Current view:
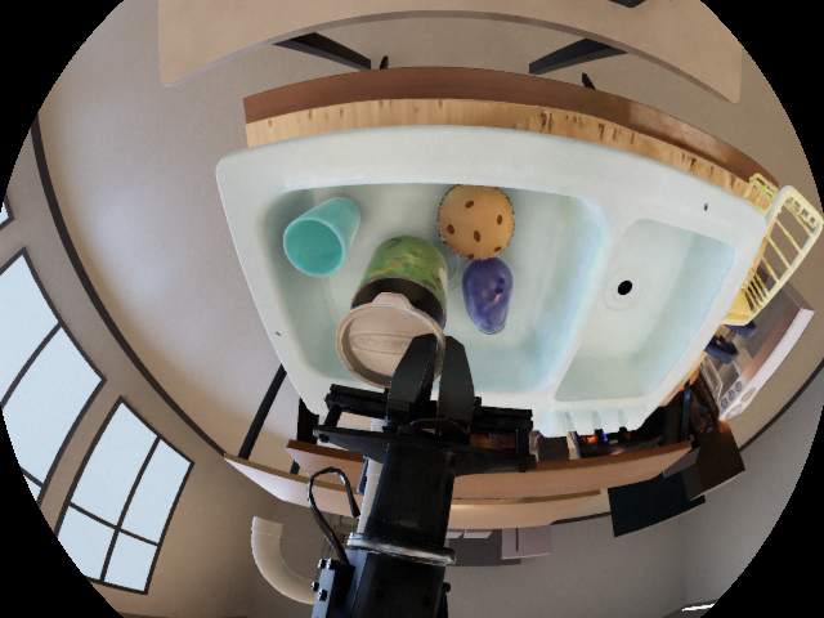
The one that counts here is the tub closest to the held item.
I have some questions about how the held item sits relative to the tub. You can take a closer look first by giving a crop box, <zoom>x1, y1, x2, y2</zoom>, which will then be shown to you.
<zoom>320, 230, 500, 410</zoom>
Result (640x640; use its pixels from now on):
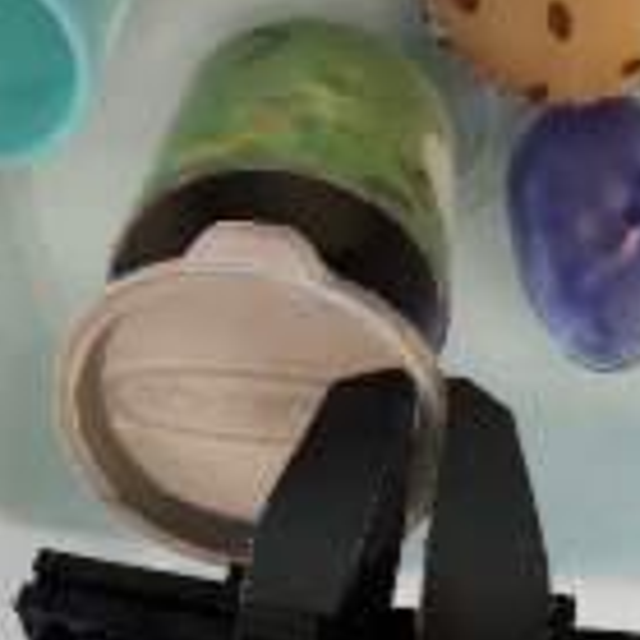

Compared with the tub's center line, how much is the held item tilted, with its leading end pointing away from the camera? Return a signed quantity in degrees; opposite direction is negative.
9

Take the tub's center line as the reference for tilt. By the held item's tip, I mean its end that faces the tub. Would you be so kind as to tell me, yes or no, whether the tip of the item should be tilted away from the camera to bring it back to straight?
No

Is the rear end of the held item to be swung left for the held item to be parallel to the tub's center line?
No

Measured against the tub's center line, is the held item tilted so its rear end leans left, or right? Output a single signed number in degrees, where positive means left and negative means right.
3

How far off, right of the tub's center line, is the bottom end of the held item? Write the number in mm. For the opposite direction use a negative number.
0.7

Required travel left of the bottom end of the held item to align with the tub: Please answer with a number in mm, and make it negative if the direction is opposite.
0.7
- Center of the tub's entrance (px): (275, 308)
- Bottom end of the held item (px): (259, 397)
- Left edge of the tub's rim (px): (116, 270)
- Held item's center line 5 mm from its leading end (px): (253, 416)
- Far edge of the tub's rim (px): (250, 416)
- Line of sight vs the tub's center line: 42°
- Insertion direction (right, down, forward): [0.12, -0.63, 0.77]
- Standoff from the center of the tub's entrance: 22.1 mm
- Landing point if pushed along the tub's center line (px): (279, 310)
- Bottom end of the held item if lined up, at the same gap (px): (255, 395)
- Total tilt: 9°
